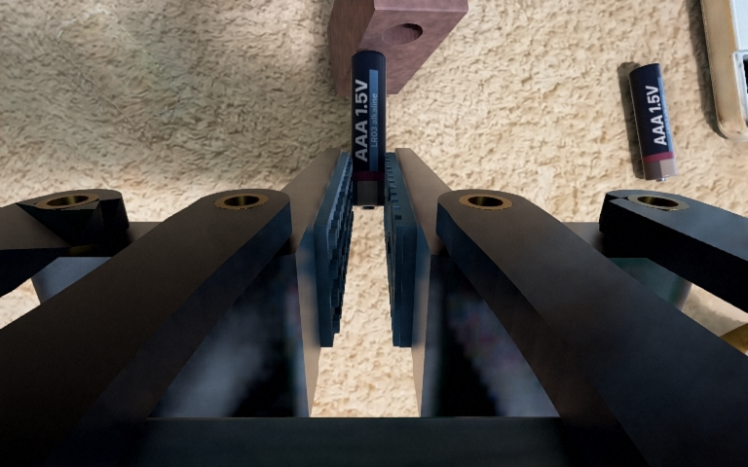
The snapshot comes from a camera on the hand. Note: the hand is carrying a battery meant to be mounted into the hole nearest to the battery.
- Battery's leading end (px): [368, 57]
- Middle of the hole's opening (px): [402, 34]
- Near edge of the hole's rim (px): [401, 24]
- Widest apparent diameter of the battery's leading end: 35 px
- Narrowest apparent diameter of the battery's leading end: 16 px
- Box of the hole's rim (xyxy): [381, 23, 422, 45]
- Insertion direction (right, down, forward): [-0.13, -0.99, -0.01]
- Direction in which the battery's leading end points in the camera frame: [0.00, -1.00, -0.01]
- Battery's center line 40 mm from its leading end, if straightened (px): [386, 193]
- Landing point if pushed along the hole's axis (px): [367, 47]

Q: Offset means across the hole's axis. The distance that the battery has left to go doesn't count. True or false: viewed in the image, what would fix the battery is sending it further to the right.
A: True

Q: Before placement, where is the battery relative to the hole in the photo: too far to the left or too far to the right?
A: It's too far to the left.

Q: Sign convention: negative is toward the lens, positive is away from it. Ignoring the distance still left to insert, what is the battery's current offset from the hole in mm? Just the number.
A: 3.5

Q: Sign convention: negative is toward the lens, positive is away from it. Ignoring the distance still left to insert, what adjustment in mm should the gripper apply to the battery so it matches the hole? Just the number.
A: -3.5

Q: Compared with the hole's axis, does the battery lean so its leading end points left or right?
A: Right

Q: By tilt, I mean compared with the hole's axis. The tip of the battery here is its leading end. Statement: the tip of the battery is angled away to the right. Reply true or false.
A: true
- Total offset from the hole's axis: 10.9 mm
